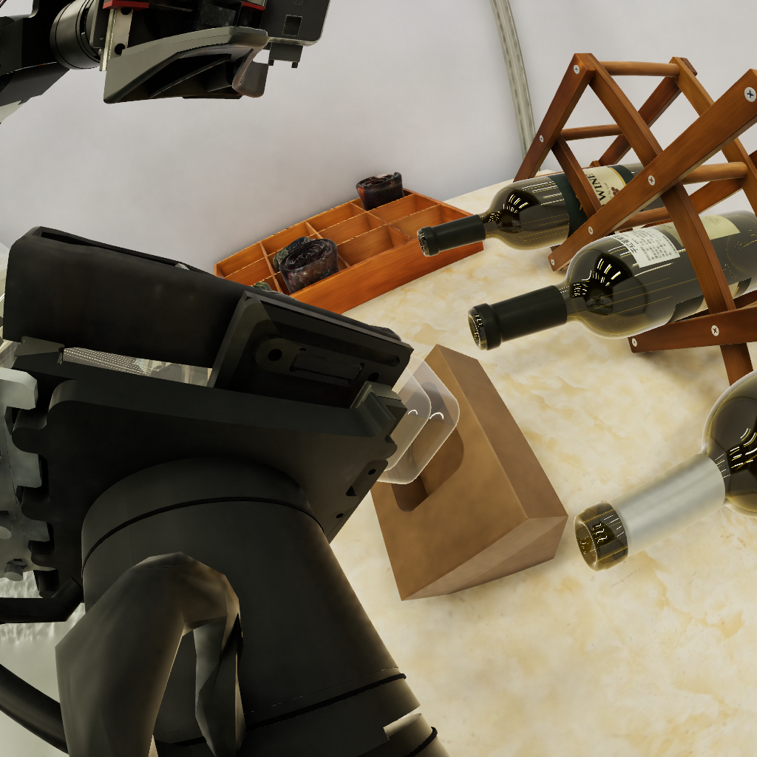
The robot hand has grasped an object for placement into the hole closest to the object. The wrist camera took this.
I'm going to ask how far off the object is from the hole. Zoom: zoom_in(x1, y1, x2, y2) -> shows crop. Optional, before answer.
zoom_in(290, 210, 640, 560)
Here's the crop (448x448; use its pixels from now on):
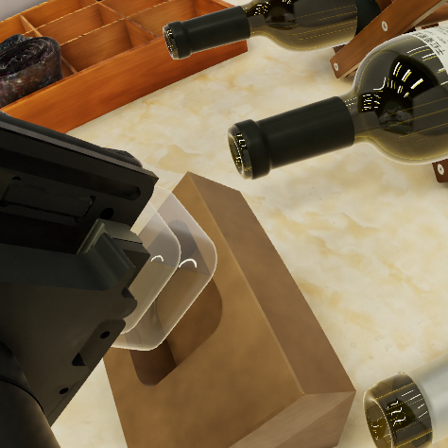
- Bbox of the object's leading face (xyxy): [109, 186, 228, 357]
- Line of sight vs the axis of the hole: 52 degrees
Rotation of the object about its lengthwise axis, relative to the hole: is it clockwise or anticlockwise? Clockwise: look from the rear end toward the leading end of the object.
Anticlockwise
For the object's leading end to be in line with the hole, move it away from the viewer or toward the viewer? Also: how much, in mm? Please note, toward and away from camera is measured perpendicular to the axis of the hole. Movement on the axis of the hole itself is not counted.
1.6 mm away
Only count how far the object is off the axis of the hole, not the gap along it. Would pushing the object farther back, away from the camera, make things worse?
No
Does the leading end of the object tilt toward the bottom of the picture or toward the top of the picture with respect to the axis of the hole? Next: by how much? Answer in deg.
1 degree down
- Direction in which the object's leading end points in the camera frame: [0.80, 0.25, 0.54]
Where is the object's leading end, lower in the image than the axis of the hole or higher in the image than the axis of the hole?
Higher
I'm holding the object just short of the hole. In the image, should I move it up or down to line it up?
down
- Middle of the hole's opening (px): (161, 302)
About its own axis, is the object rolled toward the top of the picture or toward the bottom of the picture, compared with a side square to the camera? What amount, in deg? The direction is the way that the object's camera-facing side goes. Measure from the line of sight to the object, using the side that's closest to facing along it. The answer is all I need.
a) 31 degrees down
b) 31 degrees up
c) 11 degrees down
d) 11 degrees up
a
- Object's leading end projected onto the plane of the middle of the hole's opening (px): (170, 271)
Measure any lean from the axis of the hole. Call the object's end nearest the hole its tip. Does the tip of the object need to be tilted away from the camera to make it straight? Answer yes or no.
no
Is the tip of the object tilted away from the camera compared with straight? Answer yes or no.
yes
